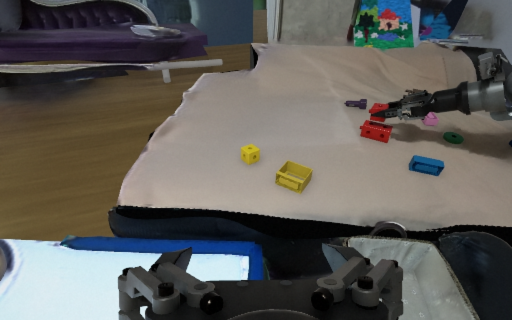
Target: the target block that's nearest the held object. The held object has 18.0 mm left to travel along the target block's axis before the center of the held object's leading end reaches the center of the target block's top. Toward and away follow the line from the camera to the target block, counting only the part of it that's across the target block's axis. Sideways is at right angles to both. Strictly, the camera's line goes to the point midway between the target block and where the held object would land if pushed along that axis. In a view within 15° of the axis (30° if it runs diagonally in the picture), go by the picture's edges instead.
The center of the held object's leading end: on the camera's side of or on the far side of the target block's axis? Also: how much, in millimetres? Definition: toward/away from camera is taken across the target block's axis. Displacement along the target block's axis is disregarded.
Unclear from this view: somewhere between 13.0 mm to the camera's side and 11.0 mm to the far side. I'd look again from closer, or from another side.
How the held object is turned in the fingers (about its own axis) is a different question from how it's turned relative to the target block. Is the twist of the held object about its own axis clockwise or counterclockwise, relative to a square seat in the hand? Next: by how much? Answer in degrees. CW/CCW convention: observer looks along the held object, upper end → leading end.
Hard to tell from this view: somewhere between 12° clockwise and 21° counterclockwise. I'd look again from closer, or from another side.
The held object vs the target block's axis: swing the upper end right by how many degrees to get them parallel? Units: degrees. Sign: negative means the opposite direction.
6
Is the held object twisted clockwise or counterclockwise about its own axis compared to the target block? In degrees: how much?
Unclear from this view: somewhere between 17° clockwise and 15° counterclockwise. A closer look or another angle would help.
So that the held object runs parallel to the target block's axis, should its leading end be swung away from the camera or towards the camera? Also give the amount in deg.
0°
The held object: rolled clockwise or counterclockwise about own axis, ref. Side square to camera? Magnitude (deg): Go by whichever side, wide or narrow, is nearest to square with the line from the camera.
Hard to tell from this view: somewhere between 32° clockwise and 0°. A closer look or another angle would help.
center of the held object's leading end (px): [378, 118]
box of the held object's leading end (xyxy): [369, 115, 387, 122]
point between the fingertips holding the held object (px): [373, 112]
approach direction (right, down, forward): [-0.01, 0.82, 0.58]
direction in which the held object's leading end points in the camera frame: [0.08, 0.84, 0.53]
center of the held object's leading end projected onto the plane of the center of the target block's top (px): [376, 125]
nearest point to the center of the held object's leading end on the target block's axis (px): [379, 119]
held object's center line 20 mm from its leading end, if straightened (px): [380, 111]
